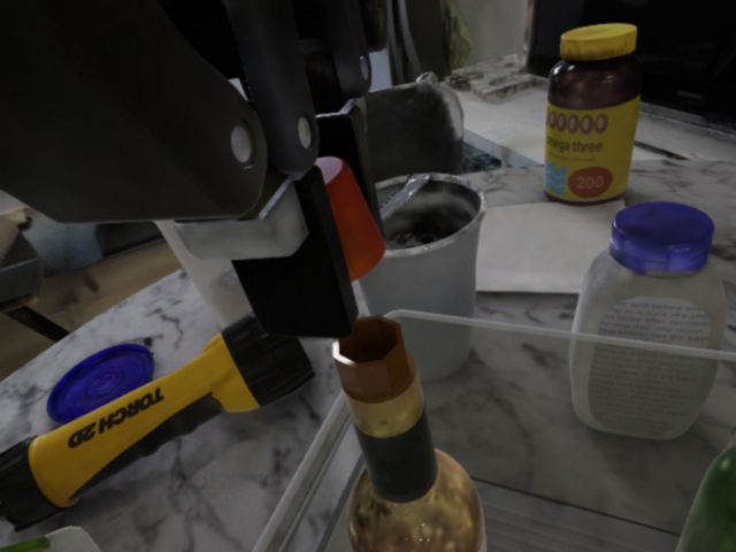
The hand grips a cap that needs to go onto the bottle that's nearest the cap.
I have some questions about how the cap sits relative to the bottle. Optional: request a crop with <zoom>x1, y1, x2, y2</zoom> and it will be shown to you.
<zoom>210, 190, 450, 430</zoom>
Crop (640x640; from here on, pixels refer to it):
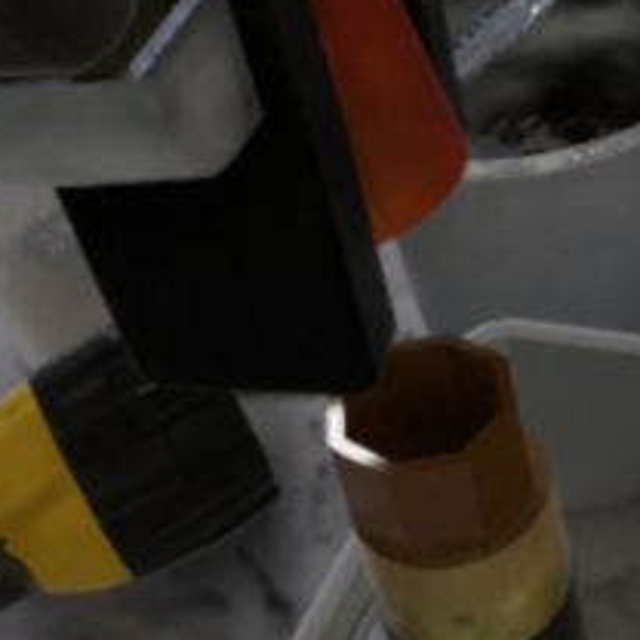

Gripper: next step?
Swing the cap's upper end 6.3° right and 3.5° closer to the camera, pivoting on its leading end. Move the cap 1.9 mm right and 5.6 mm closer to the camera. Then guide it straight on.

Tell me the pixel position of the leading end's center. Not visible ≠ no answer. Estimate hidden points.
(341, 189)

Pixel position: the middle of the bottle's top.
(420, 400)

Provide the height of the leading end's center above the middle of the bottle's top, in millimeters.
21.4

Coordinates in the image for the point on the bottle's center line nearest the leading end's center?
(372, 218)

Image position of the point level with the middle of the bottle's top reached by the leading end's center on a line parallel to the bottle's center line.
(390, 368)
